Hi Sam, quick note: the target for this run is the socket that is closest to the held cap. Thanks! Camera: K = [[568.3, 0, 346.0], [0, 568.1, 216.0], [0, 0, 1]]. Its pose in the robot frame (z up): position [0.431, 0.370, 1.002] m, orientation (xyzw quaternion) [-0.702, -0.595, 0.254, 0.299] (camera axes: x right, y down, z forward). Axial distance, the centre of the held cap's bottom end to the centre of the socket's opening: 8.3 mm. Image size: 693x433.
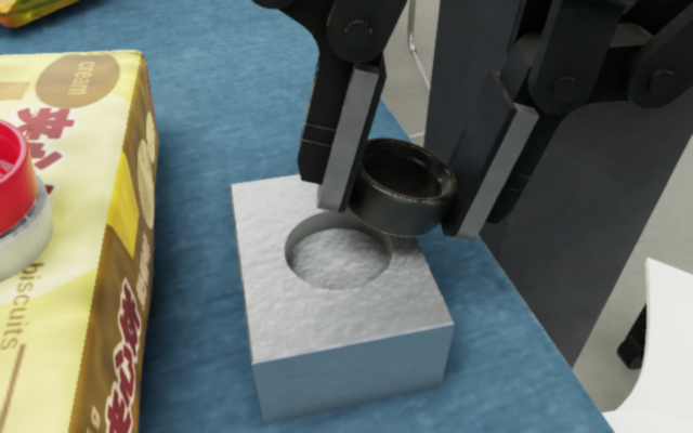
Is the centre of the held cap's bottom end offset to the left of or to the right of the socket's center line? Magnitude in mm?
Right, 13.4 mm

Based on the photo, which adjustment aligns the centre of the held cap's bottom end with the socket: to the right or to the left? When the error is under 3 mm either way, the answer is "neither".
Left

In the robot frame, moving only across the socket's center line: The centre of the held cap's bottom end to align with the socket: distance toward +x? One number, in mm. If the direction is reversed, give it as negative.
5.1

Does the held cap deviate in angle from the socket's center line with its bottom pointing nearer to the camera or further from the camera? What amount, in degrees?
Nearer, 6 degrees

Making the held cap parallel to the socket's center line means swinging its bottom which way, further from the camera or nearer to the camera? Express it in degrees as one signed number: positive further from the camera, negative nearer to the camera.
6

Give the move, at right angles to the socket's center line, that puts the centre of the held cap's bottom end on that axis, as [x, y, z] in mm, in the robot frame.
[5.1, -14.8, 0.0]

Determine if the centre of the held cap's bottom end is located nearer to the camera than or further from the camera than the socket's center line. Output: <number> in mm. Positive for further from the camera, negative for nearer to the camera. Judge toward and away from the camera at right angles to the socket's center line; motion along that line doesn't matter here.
8.1

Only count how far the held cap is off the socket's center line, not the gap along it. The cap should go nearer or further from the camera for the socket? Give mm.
Nearer, 8.1 mm.

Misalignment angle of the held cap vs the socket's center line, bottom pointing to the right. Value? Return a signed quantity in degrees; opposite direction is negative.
-14

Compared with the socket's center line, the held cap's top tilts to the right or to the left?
Right

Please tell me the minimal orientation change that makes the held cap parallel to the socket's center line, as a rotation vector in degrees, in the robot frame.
[15, 3, 0]

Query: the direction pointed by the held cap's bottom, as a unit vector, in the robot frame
[0.05, -0.26, -0.96]
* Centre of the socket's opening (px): (338, 247)
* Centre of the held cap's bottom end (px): (391, 204)
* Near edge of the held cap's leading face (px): (393, 238)
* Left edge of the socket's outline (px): (284, 245)
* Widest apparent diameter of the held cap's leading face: 103 px
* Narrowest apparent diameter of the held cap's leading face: 58 px
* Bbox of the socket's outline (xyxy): [284, 210, 392, 289]
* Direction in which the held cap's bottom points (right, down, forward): [-0.25, 0.76, 0.60]
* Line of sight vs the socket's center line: 43 degrees
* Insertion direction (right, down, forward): [0.00, 0.72, 0.69]
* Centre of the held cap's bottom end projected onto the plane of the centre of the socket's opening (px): (389, 227)
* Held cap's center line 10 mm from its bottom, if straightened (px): (393, 175)
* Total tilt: 16 degrees
